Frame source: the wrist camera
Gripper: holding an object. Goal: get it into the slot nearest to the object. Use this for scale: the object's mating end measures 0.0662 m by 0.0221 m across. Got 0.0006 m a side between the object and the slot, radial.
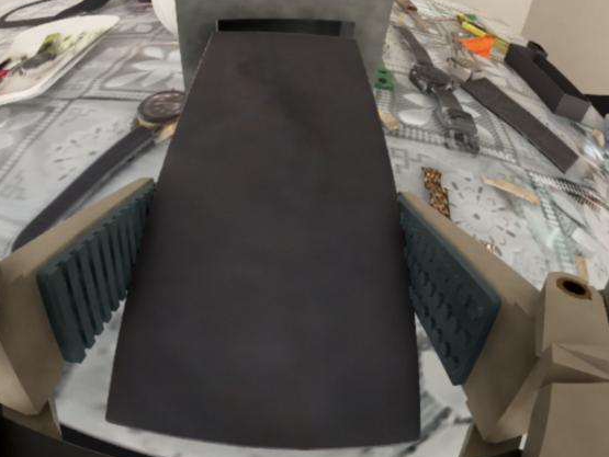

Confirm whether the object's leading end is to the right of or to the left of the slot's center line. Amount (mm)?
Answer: 3.4 mm left

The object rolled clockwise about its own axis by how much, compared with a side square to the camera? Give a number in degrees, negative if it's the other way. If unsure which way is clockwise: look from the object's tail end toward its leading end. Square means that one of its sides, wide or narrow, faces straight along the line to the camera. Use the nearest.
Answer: -2

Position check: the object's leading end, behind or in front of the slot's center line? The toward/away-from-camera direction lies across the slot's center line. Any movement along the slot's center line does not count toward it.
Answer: behind

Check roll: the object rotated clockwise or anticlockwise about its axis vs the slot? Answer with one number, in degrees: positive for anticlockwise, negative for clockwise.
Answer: 1

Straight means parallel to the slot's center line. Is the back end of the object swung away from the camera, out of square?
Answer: Yes

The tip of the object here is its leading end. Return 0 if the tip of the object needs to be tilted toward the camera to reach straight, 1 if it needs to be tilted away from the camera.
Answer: 1

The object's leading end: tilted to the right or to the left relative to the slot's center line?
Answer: right

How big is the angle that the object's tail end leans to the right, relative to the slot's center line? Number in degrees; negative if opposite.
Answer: -12

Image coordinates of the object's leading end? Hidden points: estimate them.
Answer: (283, 52)

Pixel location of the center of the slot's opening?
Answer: (286, 40)

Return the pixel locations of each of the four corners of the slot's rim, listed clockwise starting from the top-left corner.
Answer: (215, 20), (355, 21), (348, 62), (218, 63)

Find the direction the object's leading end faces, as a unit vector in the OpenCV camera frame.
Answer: [0.05, -0.82, 0.57]

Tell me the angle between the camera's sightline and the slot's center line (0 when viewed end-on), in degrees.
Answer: 24

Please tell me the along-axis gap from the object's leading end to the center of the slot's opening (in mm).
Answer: 8.0

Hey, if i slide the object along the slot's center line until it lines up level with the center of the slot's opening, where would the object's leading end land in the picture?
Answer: (281, 45)
